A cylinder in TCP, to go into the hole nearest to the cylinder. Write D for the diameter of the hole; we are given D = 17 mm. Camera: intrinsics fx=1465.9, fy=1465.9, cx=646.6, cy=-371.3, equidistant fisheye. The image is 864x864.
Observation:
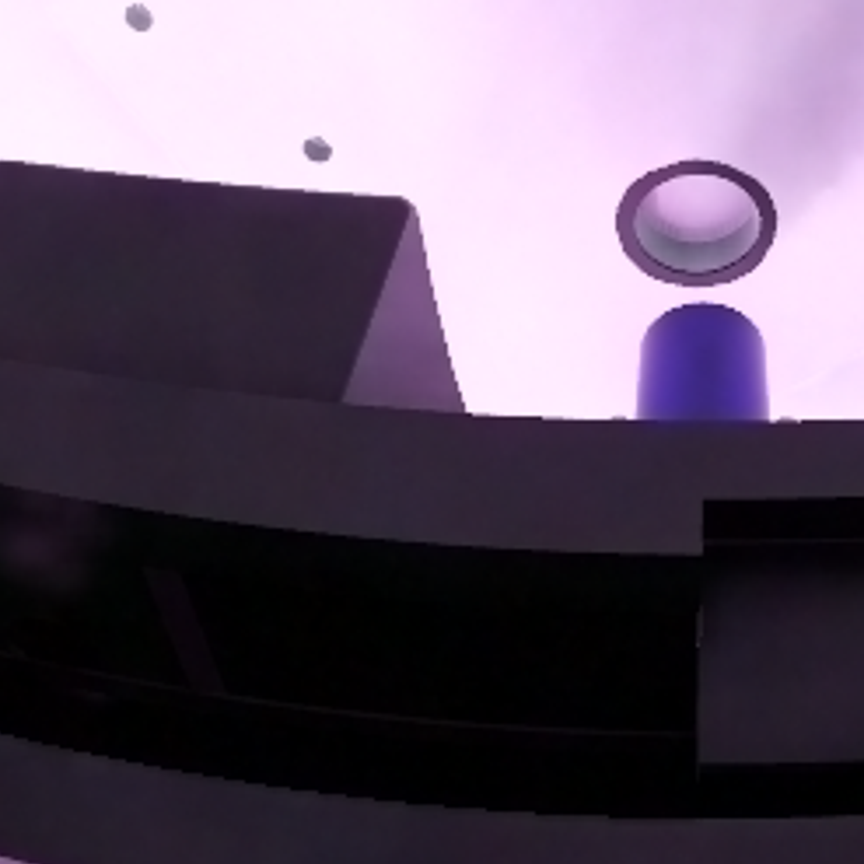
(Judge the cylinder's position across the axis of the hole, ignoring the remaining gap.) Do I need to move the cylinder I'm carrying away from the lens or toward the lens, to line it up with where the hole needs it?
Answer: I need to move it toward the lens.

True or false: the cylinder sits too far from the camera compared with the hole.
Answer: True

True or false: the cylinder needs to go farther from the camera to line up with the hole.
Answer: False

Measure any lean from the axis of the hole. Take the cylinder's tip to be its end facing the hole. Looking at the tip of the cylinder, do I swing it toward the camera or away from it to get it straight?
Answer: Toward

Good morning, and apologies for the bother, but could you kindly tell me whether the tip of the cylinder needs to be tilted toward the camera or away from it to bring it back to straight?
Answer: Toward
